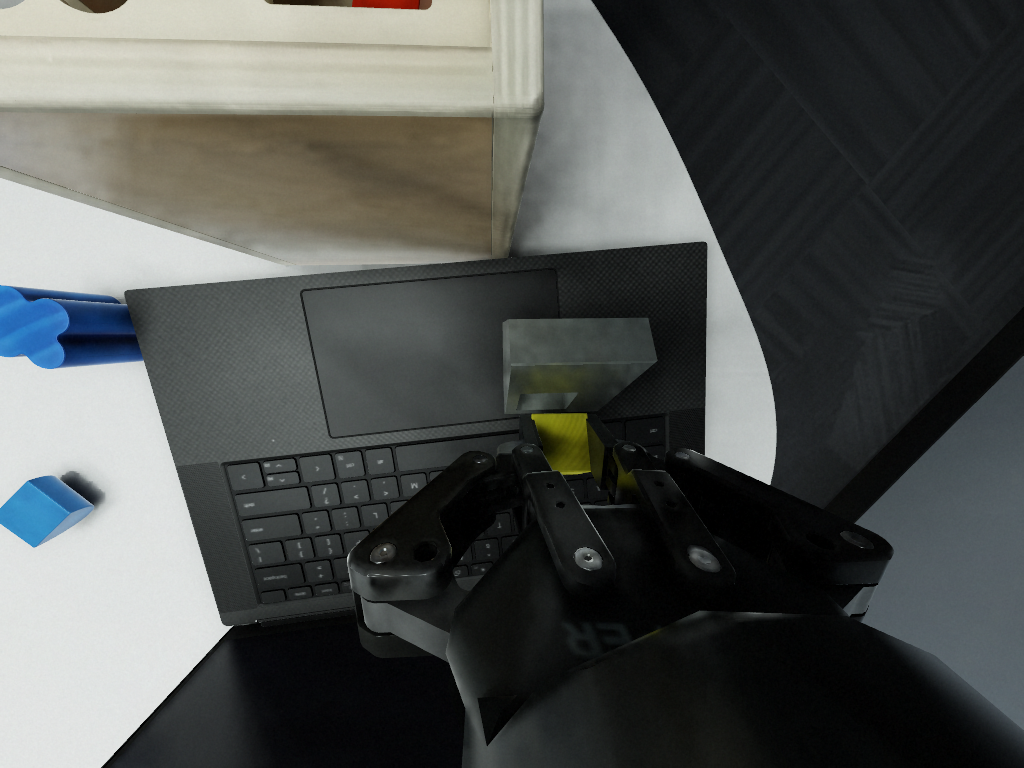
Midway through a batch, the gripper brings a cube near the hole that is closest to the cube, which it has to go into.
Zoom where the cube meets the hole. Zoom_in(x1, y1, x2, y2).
zoom_in(490, 360, 640, 510)
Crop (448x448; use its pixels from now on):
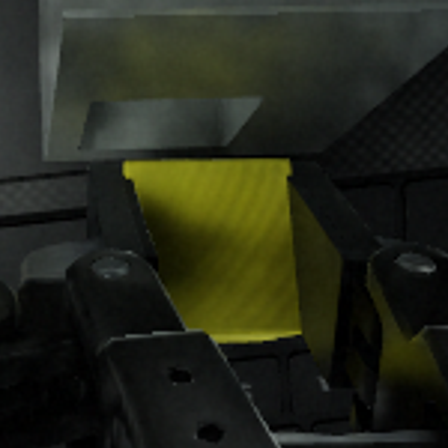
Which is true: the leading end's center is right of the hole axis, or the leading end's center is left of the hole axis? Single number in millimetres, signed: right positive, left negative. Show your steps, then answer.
Leading end at (192, 177), hole at (164, 125)
Gap along the axis ≈ 8.8 mm
Pushed straight in, it lands at (188, 131)
Its miss has a component of 23.3 px right
Scale that way ≈ 5.36 px/mm
Offset = 23.3 / 5.36 = 4.3 mm
Answer: +4.3
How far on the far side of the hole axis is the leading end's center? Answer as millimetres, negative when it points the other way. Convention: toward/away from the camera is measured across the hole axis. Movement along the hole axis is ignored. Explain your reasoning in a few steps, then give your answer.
Leading end at (192, 177), hole at (164, 125)
Gap along the axis ≈ 8.8 mm
Pushed straight in, it lands at (188, 131)
Its miss has a component of 7.5 px away from the camera
Scale that way ≈ 1.46 px/mm
Offset = 7.5 / 1.46 = 5.1 mm
Answer: +5.1
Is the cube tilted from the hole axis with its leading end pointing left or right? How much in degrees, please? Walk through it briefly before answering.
Leading end at (192, 177)
20 mm back along its center line: (199, 286)
If it were straight, that would be at (202, 285)
The difference has a component of 3.4 px left
At about 5.6 px/mm, that's 3.4 / 5.6 = 0.6 mm
Its tail end leans asin(0.6 / 20) = 2° that way, so its leading end points right
Answer: right, 2 deg
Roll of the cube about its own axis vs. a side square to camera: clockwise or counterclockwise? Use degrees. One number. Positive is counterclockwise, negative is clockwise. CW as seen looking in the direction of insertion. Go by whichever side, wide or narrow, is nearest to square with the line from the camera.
-11
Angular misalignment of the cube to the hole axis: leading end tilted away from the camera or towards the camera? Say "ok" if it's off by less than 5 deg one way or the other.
ok
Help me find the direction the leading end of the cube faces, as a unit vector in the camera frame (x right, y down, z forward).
[-0.02, -0.95, 0.31]
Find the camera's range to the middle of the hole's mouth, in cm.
17.5 cm
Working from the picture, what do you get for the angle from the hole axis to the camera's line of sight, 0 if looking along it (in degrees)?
74 deg
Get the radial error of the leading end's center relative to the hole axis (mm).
6.7 mm
